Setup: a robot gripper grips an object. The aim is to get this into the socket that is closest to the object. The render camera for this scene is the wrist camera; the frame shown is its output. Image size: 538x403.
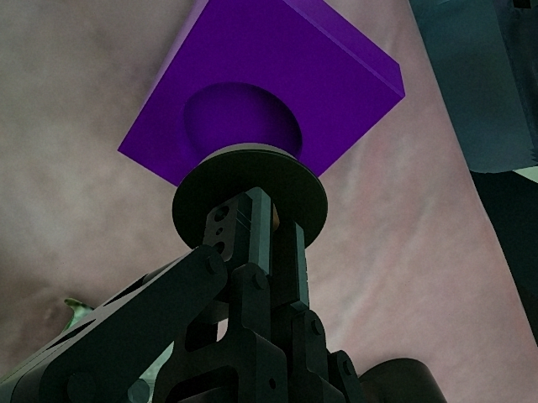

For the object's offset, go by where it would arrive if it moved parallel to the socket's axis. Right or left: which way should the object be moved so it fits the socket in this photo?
left
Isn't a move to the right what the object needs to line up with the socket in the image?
No
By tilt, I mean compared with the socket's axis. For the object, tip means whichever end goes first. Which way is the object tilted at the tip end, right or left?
Left
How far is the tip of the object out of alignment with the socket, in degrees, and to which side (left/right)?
11 degrees, left
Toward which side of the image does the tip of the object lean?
Left
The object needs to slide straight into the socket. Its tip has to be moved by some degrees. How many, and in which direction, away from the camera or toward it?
3 degrees, toward the camera.
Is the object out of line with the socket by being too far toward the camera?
Yes
